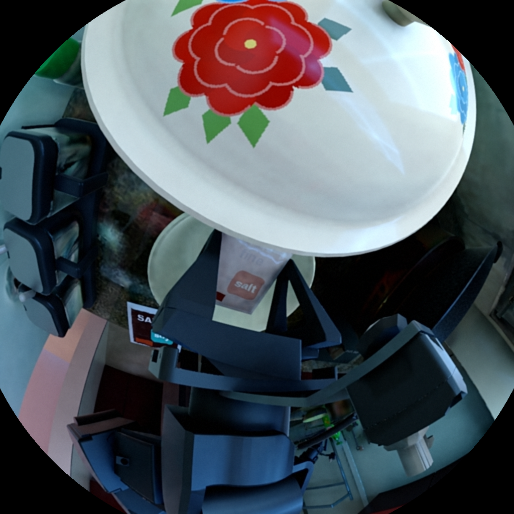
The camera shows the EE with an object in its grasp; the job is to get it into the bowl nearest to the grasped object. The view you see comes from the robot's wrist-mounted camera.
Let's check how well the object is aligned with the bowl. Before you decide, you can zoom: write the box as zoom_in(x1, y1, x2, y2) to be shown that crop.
zoom_in(120, 60, 410, 350)
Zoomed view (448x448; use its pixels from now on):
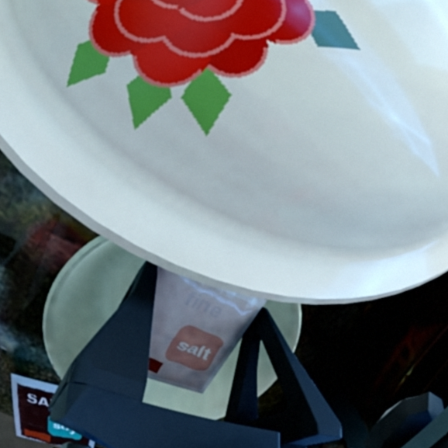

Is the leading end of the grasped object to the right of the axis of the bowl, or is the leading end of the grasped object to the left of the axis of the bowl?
right

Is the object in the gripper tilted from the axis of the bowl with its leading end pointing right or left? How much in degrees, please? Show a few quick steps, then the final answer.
Leading end at (183, 332)
10 mm back along its center line: (186, 343)
If it were straight, that would be at (185, 344)
The difference has a component of 1.3 px right
At about 1.99 px/mm, that's 1.3 / 1.99 = 0.7 mm
Its rear end leans asin(0.7 / 10) = 4° that way, so its leading end points left
Answer: 4° left

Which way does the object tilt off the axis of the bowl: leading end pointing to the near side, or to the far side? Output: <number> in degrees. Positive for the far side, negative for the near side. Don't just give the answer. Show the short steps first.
Leading end at (183, 332)
10 mm back along its center line: (186, 343)
If it were straight, that would be at (185, 344)
The difference has a component of 1.0 px to the near side
At about 1.54 px/mm, that's 1.0 / 1.54 = 0.6 mm
Its rear end leans asin(0.6 / 10) = 3° that way, so its leading end points to the far side
Answer: 3

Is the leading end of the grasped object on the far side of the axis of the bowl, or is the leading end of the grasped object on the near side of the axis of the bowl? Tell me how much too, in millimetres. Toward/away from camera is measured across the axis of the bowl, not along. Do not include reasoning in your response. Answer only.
20.9 mm to the near side

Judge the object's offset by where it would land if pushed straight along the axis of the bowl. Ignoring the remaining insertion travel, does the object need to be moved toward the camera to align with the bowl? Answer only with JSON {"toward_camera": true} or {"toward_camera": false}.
{"toward_camera": false}
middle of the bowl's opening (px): (175, 349)
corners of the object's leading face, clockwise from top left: (158, 248), (267, 300), (202, 393), (101, 363)
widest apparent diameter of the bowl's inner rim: 250 px
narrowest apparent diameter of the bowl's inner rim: 201 px
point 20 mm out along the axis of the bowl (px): (178, 373)
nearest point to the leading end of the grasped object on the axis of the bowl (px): (177, 363)
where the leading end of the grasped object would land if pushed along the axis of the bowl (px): (181, 320)
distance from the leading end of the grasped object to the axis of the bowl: 21.7 mm
